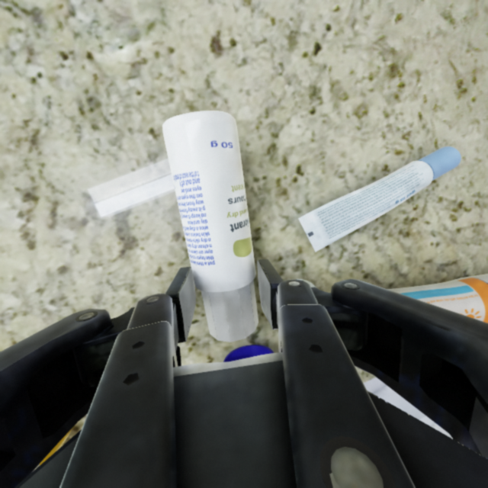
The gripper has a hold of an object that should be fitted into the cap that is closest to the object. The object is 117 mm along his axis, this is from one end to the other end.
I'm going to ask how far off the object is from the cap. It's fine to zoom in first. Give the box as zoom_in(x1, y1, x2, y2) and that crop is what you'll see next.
zoom_in(60, 130, 360, 430)
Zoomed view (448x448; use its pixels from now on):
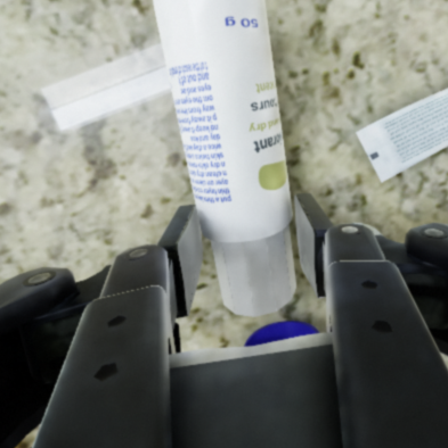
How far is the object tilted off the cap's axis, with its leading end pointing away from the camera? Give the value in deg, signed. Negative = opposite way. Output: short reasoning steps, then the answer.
If it were straight, the object would be seen about 64° from end-on
It's seen about 53° from end-on
Its rear end leans 64 - 53 = 11° closer to the camera, so its leading end points farther from the camera
Answer: 11
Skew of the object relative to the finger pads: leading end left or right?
Right
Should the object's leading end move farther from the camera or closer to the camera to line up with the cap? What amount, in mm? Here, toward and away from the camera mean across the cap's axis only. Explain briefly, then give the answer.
Leading end at (259, 289), cap at (281, 345)
Gap along the axis ≈ 28.5 mm
Pushed straight in, it lands at (270, 349)
Its miss has a component of 1.0 px closer to the camera
Scale that way ≈ 1.48 px/mm
Offset = 1.0 / 1.48 = 0.7 mm
Answer: 0.7 mm farther
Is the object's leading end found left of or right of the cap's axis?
Left
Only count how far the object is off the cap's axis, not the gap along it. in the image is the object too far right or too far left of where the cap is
too far left
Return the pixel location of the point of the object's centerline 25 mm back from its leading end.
(250, 238)
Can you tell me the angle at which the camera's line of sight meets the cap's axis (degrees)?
54
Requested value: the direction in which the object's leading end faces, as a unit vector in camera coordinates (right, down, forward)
[0.13, 0.95, 0.28]
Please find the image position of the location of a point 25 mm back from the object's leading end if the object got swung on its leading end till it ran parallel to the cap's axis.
(248, 234)
